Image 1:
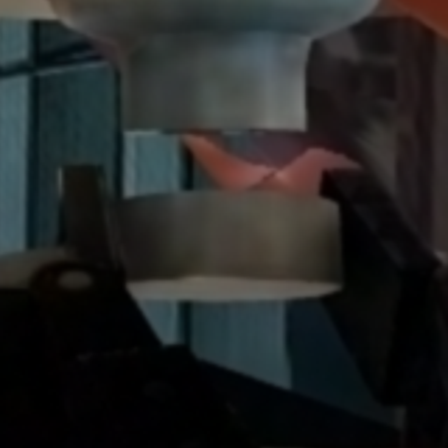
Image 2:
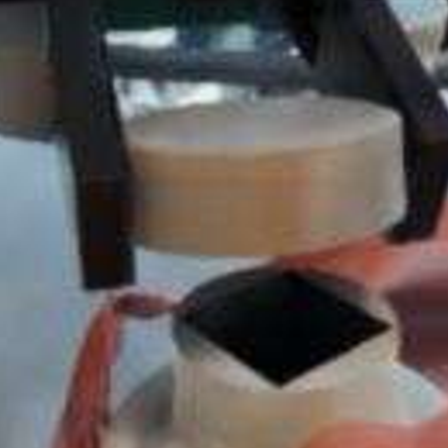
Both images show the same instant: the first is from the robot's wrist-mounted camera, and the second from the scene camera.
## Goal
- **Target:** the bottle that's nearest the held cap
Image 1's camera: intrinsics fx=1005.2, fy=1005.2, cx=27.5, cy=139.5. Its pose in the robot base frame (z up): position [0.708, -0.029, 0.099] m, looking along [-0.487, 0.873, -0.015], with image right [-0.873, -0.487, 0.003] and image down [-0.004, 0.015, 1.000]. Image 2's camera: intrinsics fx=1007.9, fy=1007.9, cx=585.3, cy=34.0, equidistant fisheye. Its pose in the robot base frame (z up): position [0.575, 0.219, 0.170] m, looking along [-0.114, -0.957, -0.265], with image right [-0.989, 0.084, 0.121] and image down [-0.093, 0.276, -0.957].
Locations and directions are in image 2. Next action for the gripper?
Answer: Tilt the held cap's back end 5° right and 12° toward the camera, pivoting on its leading end. Shift the held cap 3 mm right and 6 mm toward the camera. Then guide it straight on.
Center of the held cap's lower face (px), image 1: [213, 212]
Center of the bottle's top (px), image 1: [212, 131]
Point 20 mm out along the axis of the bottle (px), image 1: [212, 249]
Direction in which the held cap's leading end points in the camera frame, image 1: [0.01, -0.97, 0.23]
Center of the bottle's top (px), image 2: [284, 323]
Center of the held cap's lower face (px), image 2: [260, 213]
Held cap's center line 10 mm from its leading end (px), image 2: [254, 140]
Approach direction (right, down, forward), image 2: [-0.12, 0.96, 0.27]
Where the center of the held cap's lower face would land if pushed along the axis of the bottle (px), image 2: [261, 298]
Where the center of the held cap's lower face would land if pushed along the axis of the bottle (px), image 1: [213, 130]
